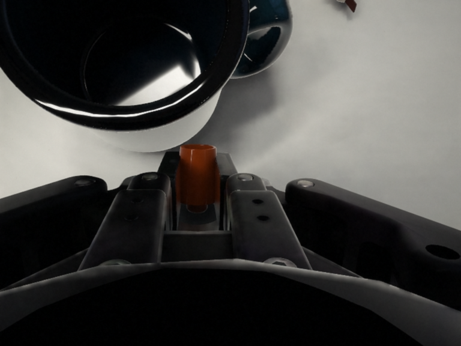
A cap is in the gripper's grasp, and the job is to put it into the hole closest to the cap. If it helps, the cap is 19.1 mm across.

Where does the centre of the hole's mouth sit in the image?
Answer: [196, 211]
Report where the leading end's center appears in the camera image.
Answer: [196, 210]
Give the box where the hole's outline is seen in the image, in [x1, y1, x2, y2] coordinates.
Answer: [172, 200, 220, 224]
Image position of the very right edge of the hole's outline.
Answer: [220, 212]
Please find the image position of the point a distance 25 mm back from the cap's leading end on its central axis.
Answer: [198, 154]
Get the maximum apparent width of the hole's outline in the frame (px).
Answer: 48 px
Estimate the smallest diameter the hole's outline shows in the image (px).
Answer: 24 px
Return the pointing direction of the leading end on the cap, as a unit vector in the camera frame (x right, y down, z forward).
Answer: [-0.04, 0.97, 0.22]
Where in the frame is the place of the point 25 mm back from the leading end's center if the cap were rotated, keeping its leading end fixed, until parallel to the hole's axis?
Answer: [198, 157]
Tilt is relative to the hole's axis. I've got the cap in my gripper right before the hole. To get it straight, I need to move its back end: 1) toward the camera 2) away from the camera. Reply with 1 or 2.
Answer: 1
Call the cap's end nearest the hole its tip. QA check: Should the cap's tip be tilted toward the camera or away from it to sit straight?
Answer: The tip should be tilted 10° away from the camera.
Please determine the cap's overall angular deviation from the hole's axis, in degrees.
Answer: 10 degrees
